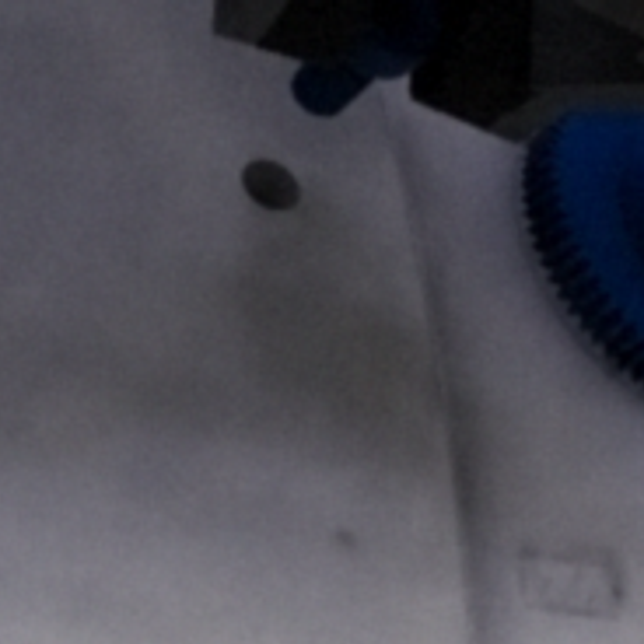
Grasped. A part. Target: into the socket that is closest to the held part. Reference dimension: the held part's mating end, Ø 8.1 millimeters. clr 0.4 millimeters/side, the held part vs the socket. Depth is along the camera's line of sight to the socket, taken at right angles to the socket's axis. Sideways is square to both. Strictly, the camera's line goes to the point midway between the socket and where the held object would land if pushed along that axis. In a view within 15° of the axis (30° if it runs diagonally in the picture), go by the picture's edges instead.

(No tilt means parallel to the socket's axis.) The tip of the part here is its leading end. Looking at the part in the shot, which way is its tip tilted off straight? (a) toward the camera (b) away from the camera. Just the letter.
b
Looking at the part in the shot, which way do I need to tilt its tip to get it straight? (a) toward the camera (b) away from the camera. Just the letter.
a
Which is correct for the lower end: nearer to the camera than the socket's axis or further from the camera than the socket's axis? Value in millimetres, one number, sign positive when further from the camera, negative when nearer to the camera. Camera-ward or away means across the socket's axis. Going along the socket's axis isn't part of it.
6.7
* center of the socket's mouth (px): (271, 184)
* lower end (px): (318, 91)
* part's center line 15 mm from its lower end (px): (357, 51)
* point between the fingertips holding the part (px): (365, 44)
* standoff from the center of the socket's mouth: 16.5 mm
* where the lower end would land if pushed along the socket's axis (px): (278, 150)
